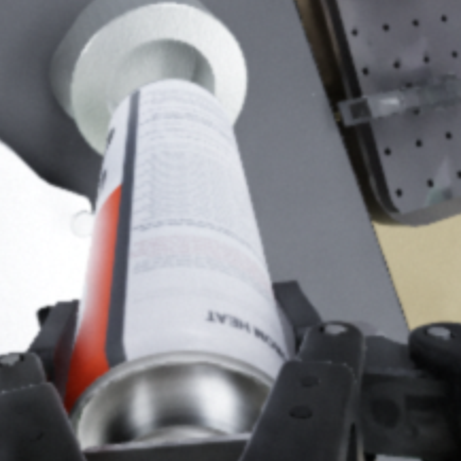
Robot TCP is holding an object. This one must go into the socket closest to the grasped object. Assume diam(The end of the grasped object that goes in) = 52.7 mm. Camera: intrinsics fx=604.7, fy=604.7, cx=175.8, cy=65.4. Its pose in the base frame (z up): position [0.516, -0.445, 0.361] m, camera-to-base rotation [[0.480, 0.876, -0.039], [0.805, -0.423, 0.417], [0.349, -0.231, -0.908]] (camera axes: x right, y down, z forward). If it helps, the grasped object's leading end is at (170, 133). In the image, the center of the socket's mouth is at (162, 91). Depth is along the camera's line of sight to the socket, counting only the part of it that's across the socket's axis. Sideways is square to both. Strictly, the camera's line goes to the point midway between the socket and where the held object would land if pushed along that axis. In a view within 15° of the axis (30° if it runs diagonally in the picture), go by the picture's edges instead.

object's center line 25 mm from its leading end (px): (171, 163)
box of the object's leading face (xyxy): [109, 77, 230, 185]
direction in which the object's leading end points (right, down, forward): [-0.03, -0.37, 0.93]
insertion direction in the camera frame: [-0.24, -0.35, 0.91]
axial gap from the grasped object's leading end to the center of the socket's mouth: 37.4 mm
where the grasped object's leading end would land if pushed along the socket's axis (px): (152, 98)
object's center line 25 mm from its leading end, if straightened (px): (184, 162)
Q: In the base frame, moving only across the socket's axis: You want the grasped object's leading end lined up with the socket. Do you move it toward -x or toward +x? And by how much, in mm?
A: 0.8 mm -x
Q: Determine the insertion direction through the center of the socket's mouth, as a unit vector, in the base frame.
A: [-0.46, 0.34, -0.82]
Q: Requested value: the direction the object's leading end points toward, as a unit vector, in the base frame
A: [-0.37, 0.52, -0.77]
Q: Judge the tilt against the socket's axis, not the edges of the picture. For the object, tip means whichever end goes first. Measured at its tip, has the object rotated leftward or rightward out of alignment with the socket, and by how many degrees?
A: Rightward, 11°
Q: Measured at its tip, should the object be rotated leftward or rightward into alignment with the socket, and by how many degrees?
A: Leftward, 11°
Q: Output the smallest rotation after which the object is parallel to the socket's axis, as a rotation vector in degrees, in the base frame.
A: [-10, 3, 7]
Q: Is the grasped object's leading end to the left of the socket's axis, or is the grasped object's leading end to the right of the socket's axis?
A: left
